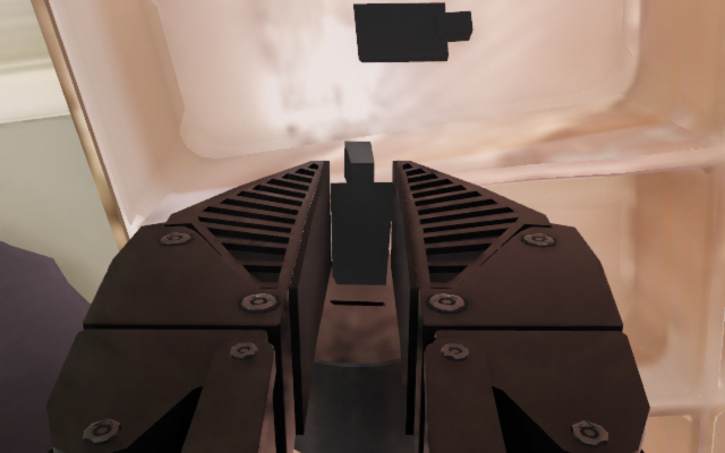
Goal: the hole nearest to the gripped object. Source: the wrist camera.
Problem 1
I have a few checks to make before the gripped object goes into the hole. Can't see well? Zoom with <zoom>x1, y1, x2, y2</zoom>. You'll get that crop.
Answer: <zoom>210, 110, 500, 400</zoom>
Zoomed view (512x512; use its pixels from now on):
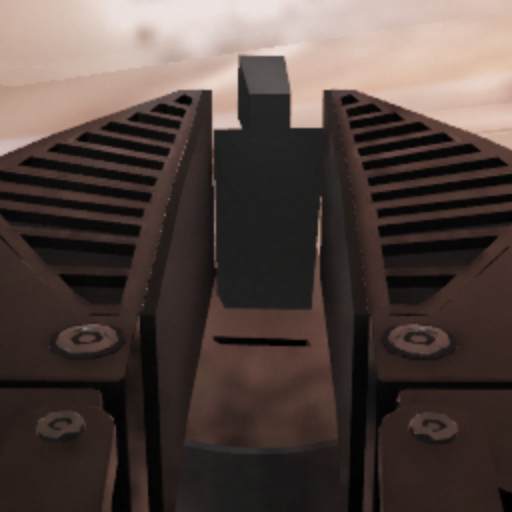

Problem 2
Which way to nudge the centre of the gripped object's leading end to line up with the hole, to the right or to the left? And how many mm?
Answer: 0 mm

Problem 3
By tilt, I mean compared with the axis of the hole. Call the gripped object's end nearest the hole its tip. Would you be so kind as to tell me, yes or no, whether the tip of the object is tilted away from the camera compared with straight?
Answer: Yes

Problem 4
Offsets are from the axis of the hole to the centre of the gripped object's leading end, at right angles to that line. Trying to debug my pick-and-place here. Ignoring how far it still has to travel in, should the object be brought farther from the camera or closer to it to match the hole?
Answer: Farther

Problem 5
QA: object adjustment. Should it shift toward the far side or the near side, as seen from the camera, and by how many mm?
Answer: Far side, 2 mm

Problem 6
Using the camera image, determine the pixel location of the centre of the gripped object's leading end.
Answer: (265, 310)

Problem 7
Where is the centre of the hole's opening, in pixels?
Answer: (262, 342)

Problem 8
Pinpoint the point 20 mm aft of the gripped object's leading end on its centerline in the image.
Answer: (266, 200)

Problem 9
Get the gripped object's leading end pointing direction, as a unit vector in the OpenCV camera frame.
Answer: [-0.01, 0.80, 0.60]

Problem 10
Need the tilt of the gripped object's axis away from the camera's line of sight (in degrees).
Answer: 47.3

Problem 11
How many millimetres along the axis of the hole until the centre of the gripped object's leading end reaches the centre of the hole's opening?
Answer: 6 mm

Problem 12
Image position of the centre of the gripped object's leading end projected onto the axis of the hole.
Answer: (261, 305)

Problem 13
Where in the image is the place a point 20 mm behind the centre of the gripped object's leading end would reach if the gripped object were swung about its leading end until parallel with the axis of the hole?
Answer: (264, 183)

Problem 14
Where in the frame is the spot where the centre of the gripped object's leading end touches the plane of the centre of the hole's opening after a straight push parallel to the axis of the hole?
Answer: (265, 347)
